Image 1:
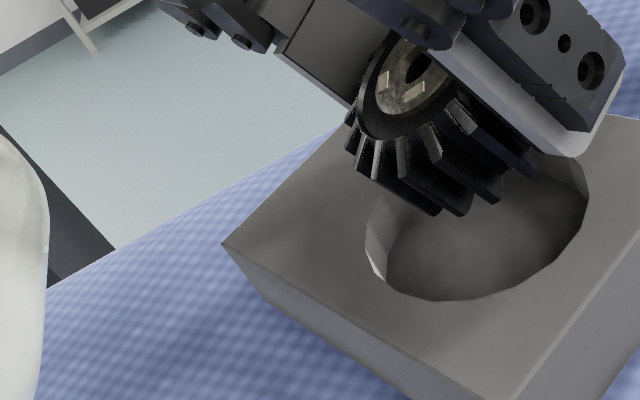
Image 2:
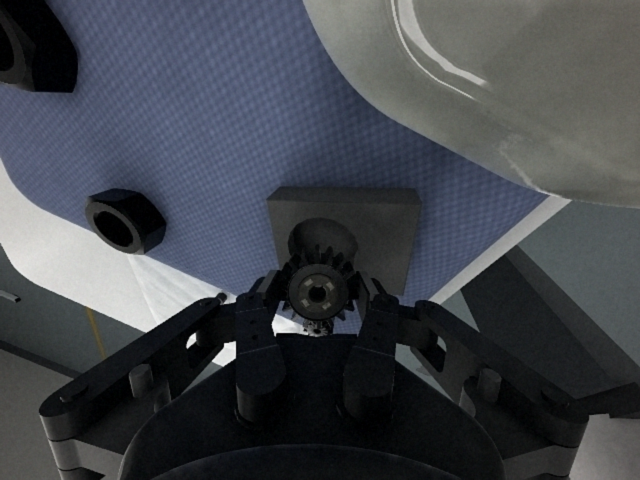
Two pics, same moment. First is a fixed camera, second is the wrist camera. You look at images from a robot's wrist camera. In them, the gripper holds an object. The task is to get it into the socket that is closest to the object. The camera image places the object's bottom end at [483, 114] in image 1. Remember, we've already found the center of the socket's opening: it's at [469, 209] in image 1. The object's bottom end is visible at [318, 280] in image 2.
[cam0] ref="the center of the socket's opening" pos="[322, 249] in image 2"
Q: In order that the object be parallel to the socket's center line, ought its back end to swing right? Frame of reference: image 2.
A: no

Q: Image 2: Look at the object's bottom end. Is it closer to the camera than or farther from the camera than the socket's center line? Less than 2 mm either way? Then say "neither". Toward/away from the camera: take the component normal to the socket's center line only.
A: farther

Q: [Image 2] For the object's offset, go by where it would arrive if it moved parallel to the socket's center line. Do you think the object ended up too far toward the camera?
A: No

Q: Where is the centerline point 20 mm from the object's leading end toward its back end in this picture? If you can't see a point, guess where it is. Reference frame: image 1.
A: [423, 67]

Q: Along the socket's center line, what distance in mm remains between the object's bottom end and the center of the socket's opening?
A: 18 mm

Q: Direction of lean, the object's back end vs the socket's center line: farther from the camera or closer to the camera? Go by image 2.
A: closer

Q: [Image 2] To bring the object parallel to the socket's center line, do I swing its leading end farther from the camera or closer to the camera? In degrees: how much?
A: closer, 23 degrees

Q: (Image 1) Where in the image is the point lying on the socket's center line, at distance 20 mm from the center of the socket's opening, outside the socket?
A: [441, 147]

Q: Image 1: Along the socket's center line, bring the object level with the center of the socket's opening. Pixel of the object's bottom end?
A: [504, 170]

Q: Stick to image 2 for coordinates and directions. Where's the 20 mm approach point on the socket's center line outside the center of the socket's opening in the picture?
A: [316, 266]

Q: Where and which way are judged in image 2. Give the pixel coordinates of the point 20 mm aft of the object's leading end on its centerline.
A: [317, 292]

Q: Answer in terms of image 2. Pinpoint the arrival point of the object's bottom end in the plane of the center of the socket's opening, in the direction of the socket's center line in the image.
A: [322, 264]

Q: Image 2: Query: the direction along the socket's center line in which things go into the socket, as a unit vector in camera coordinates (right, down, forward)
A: [0.19, -0.53, 0.83]

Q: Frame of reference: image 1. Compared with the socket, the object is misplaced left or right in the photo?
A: Right

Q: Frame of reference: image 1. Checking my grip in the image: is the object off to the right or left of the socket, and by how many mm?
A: Right, 11 mm
